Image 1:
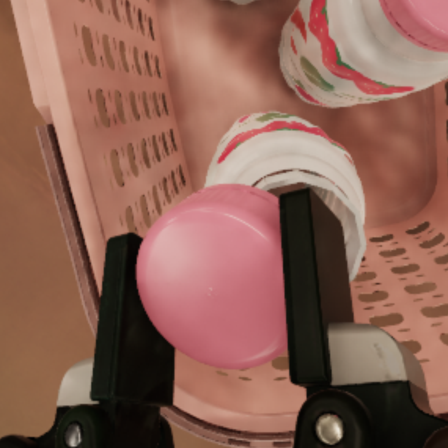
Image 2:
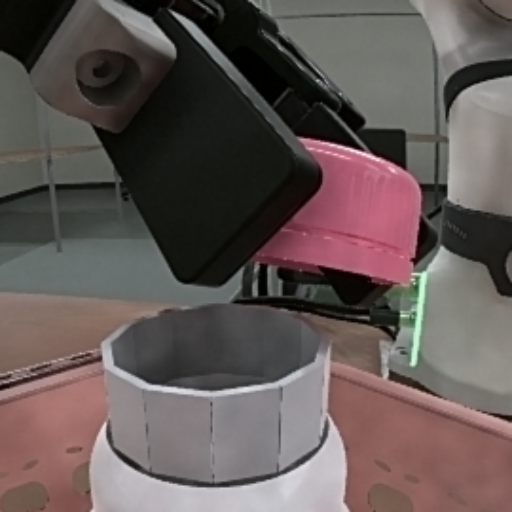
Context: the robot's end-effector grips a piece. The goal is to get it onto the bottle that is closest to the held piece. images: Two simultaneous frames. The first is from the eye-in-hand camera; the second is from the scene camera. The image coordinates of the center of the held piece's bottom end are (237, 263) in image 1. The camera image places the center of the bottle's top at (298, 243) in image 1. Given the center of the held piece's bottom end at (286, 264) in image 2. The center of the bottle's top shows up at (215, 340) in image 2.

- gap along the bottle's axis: 9 mm
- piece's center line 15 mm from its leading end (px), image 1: (214, 290)
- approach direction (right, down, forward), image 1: [0.06, -0.18, 0.98]
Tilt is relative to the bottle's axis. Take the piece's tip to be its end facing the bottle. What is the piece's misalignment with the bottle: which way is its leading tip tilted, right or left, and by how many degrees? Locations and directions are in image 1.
Right, 19.1 degrees
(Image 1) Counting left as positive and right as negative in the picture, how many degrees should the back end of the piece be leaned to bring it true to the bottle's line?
-19.1°
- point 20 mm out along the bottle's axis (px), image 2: (210, 206)
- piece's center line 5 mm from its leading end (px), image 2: (291, 233)
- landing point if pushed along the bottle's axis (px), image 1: (238, 253)
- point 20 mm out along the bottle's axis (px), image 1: (306, 266)
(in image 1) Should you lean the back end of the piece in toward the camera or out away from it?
toward
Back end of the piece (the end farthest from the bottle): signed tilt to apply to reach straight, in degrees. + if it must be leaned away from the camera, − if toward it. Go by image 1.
-5.1°
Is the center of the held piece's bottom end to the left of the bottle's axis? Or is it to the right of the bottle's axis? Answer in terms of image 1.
left
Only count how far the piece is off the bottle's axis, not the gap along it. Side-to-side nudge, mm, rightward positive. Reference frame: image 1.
15 mm
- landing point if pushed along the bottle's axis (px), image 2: (286, 314)
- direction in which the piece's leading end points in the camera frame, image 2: [-0.17, 0.98, 0.07]
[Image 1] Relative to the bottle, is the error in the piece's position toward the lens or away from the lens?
Away from the lens
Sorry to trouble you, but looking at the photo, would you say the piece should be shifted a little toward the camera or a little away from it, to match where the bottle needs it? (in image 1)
toward
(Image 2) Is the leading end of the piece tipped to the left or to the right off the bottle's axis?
left
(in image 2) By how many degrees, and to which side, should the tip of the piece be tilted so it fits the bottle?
10.9° to the right
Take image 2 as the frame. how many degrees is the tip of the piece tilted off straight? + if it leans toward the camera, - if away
+16.5°
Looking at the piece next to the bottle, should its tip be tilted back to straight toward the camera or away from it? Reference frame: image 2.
Its tip should be tilted back away from the camera.
